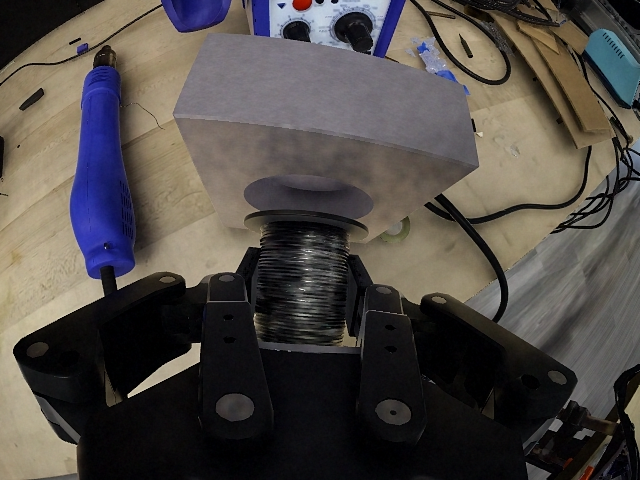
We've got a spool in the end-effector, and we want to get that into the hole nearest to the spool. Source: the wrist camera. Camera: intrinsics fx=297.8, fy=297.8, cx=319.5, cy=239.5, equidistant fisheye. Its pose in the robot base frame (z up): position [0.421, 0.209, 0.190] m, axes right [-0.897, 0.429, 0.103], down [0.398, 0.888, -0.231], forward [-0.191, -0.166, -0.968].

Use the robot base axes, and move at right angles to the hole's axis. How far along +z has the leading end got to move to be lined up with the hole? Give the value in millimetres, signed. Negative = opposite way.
0.4

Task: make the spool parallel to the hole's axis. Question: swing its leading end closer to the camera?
no

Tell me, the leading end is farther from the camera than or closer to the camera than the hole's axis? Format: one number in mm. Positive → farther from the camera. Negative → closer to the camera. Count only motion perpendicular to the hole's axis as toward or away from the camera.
0.4

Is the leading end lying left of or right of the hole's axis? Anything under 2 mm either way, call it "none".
none

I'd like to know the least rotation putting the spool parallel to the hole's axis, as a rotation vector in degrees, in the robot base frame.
[3, -2, 0]

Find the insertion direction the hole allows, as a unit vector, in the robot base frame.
[-0.50, -0.86, 0.00]

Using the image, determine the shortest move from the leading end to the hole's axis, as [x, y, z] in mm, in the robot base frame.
[0.1, -0.1, 0.4]
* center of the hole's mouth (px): (308,203)
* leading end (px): (306,227)
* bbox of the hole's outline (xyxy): [243, 174, 373, 223]
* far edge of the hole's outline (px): (306,222)
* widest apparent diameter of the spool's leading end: 126 px
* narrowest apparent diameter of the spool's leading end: 28 px
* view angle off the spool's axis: 77°
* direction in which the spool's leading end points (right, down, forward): [0.08, -0.98, 0.18]
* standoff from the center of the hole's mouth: 11.1 mm
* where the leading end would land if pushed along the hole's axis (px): (308,203)
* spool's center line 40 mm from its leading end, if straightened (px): (297,319)
